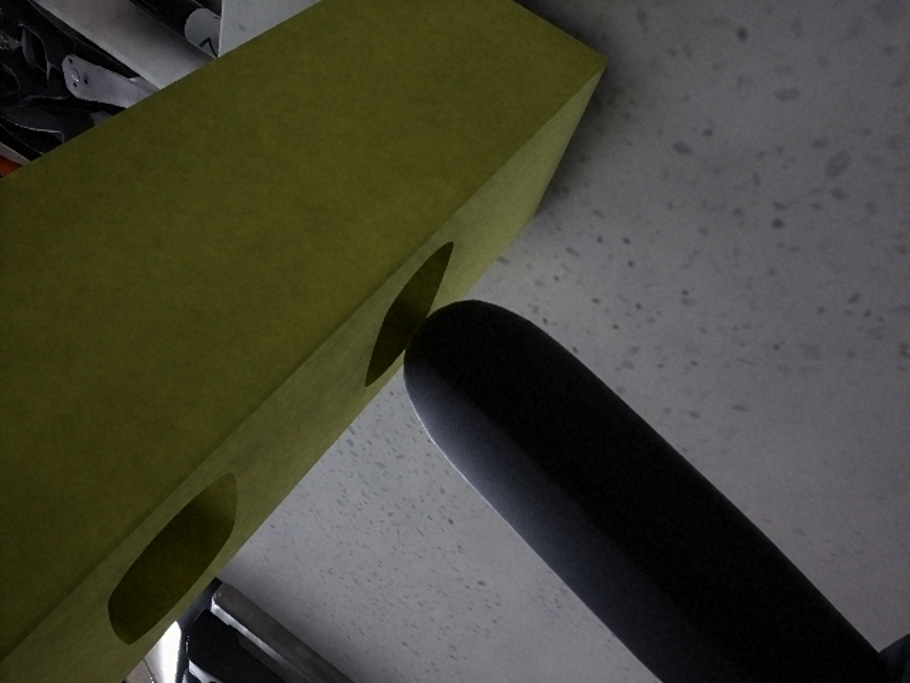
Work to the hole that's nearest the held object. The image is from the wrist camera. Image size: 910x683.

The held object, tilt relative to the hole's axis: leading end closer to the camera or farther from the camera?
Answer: farther
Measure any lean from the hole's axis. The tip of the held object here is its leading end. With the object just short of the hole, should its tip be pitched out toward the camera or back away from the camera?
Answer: Out toward the camera
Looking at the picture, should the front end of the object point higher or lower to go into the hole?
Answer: lower
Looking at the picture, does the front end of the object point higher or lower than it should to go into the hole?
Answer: higher
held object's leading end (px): (423, 326)
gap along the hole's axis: 3.1 mm
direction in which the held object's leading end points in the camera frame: [-0.68, -0.66, 0.33]
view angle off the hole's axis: 78°
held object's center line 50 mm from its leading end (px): (640, 540)
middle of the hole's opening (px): (408, 316)
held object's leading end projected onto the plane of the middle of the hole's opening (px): (409, 316)
